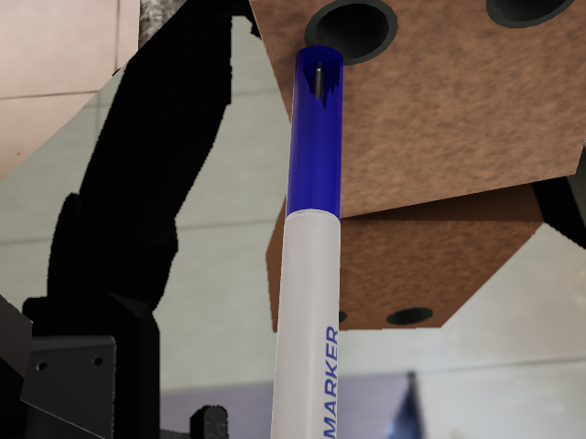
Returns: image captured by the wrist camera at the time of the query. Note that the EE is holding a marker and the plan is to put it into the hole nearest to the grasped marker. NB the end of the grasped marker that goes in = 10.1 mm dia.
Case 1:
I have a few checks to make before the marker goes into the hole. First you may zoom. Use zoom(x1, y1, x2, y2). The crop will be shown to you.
zoom(190, 0, 470, 280)
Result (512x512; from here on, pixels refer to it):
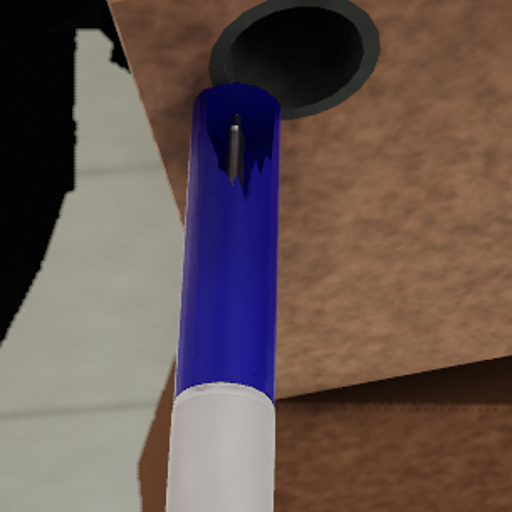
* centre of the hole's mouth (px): [294, 60]
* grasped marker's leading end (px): [236, 111]
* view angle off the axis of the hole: 46 degrees
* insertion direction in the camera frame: [-0.10, -0.86, 0.50]
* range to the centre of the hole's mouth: 14.6 cm
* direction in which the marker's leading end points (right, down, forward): [0.05, -0.88, 0.47]
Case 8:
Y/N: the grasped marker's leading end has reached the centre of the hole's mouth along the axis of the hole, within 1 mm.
yes
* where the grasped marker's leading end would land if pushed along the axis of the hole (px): [235, 105]
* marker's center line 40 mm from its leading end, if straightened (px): [286, 412]
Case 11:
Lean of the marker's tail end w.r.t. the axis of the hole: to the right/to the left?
left
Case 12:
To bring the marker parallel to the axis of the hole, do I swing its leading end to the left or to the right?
left
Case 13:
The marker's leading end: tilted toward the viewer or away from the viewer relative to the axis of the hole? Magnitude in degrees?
0 degrees
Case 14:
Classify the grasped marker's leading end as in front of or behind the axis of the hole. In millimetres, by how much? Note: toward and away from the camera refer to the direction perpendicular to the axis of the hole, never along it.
behind, 5.1 mm
